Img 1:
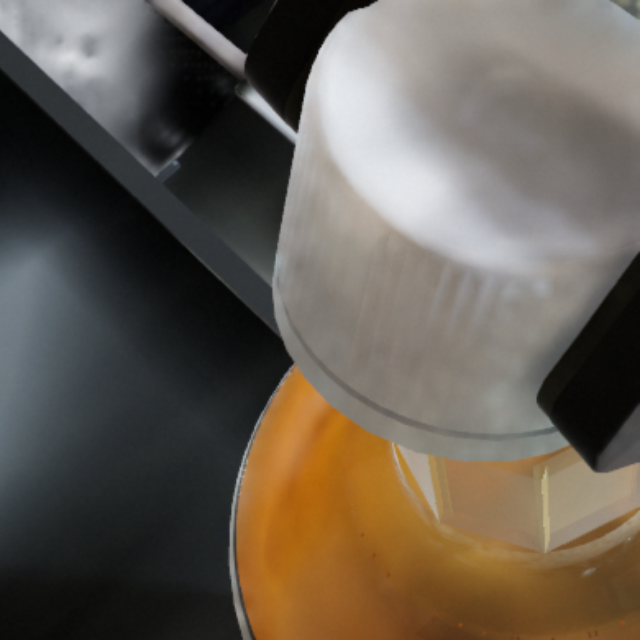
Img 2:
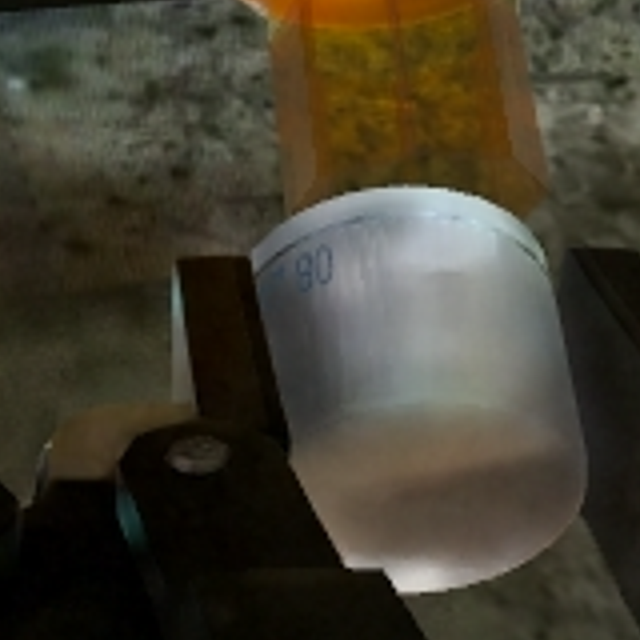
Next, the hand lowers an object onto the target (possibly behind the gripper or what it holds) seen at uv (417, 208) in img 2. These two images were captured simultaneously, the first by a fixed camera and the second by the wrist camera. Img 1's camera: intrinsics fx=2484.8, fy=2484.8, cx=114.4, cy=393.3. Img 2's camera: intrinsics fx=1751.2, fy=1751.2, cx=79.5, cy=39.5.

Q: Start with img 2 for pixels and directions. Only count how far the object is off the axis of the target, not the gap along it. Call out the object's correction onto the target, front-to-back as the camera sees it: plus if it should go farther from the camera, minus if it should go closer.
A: -3 mm
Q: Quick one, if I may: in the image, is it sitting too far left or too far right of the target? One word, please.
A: left
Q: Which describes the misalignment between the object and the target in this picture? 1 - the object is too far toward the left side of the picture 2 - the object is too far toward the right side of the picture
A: 1
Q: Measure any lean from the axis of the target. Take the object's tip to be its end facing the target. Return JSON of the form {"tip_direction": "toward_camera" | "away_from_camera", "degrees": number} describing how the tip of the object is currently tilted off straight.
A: {"tip_direction": "away_from_camera", "degrees": 19.0}
